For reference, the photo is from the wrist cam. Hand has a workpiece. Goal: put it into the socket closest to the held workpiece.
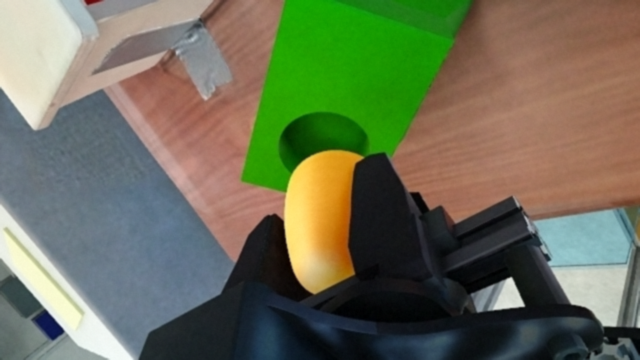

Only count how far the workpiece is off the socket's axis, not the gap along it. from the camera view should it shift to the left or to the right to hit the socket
to the left
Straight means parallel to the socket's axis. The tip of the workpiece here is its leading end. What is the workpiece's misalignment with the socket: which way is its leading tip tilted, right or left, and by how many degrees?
Right, 5 degrees
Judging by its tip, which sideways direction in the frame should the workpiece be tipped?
Left
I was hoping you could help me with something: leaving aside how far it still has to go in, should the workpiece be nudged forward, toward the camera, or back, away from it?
back
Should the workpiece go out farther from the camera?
Yes
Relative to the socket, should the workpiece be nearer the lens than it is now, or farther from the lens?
Farther
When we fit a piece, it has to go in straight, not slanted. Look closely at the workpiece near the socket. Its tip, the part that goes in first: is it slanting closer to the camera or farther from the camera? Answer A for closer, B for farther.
B
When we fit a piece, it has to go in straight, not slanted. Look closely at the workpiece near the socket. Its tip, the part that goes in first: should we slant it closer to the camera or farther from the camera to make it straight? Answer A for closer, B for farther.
A
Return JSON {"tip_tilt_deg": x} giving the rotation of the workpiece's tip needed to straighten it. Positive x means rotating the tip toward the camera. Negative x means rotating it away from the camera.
{"tip_tilt_deg": 12}
